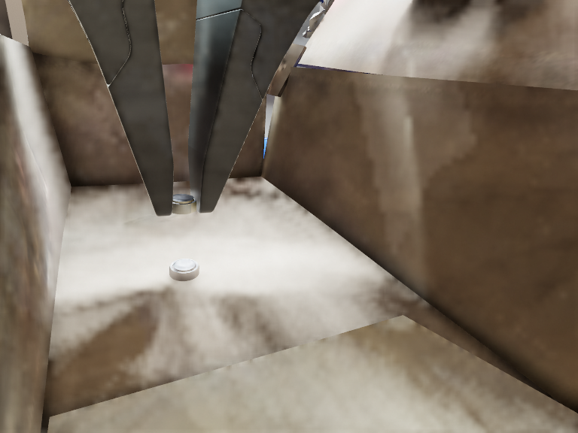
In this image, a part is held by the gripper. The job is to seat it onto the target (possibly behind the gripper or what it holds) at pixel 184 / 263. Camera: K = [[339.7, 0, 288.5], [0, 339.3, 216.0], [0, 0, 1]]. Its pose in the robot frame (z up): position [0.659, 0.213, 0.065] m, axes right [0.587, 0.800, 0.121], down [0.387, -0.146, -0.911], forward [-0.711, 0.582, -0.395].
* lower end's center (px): x=181, y=208
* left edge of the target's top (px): x=169, y=264
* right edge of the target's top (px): x=199, y=263
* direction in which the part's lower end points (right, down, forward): [-0.13, 0.92, 0.38]
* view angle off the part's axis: 68 degrees
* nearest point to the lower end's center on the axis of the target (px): x=184, y=211
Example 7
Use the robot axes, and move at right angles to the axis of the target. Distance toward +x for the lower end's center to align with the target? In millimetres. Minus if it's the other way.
2
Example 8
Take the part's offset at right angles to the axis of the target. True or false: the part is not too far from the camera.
False
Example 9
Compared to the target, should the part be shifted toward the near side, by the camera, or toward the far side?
Toward the near side, 2 mm.
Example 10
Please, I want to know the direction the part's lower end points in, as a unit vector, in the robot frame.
[0.01, -0.01, -1.00]
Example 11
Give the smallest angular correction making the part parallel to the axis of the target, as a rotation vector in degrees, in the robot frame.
[1, 1, 0]
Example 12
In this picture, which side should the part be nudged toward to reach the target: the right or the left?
It should be nudged toward the right.
